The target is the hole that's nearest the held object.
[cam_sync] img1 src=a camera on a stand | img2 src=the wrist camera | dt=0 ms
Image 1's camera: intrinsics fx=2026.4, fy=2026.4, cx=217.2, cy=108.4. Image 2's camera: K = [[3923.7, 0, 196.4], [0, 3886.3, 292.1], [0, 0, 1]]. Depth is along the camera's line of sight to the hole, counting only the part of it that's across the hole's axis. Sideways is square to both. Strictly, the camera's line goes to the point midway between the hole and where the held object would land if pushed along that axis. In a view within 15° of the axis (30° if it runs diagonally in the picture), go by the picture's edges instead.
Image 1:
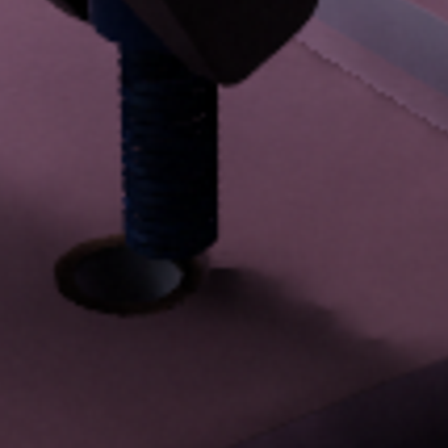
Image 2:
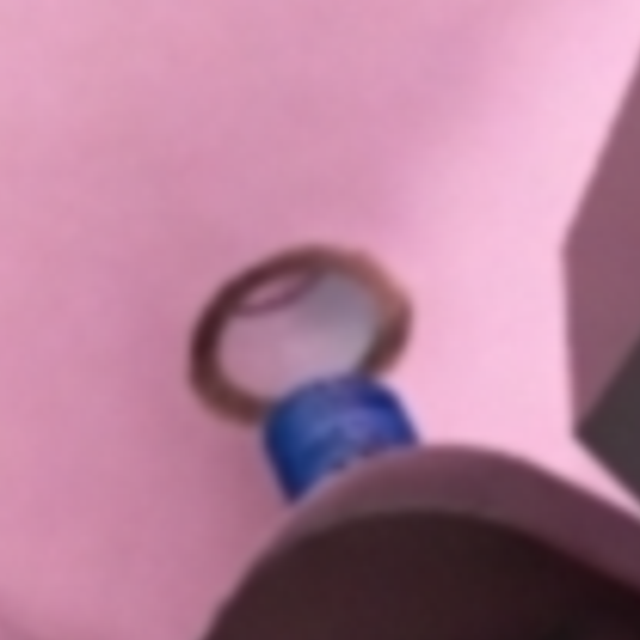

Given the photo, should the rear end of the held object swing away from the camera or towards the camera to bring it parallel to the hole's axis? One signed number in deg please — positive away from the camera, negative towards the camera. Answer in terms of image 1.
+1
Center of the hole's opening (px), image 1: [127, 273]
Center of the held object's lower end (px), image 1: [171, 235]
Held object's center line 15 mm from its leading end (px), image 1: [169, 76]
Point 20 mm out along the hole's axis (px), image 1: [124, 61]
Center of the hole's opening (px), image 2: [299, 339]
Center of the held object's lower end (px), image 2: [333, 427]
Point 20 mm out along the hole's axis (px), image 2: [405, 563]
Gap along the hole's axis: 3.8 mm
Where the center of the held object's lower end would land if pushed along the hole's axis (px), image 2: [314, 387]
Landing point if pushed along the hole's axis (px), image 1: [171, 274]
